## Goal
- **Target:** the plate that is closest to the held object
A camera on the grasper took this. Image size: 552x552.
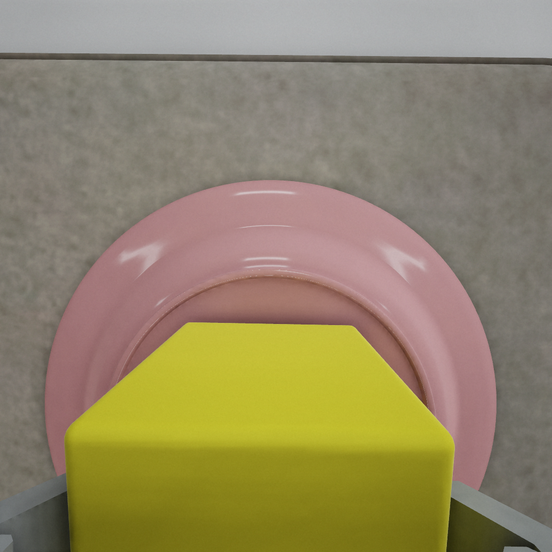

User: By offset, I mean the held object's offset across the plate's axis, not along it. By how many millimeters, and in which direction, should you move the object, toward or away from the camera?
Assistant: 13.1 mm away from the camera
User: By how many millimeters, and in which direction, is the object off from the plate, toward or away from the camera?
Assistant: 13.1 mm toward the camera
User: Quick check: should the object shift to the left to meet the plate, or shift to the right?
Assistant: It should shift to the right.
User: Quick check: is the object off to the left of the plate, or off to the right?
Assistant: It's off to the left.
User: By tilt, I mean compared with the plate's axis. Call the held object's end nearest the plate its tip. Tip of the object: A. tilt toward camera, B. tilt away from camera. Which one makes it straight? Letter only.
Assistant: B
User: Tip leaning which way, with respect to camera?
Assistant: Toward the camera.
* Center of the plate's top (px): (269, 434)
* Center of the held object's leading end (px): (268, 405)
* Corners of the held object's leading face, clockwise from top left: (185, 321), (354, 324), (347, 484), (187, 481)
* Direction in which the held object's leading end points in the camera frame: [0.01, -0.11, 0.99]
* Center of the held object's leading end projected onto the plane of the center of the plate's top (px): (269, 399)
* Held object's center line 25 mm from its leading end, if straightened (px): (266, 445)
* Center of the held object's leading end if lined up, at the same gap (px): (269, 441)
